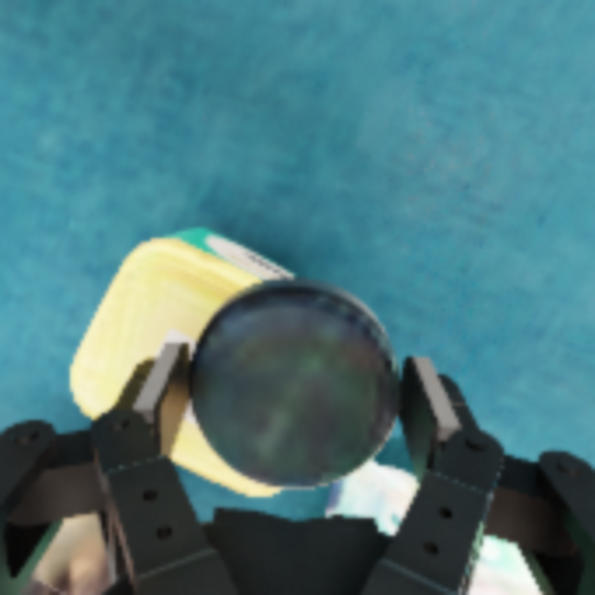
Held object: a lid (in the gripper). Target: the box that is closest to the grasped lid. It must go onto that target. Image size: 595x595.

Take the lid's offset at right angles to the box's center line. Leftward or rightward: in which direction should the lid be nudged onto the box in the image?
Leftward
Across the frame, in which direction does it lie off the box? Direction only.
right
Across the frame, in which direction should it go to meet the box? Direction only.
left
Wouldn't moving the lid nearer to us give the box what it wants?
No
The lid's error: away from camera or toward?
Toward the camera.
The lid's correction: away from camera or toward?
Away from the camera.
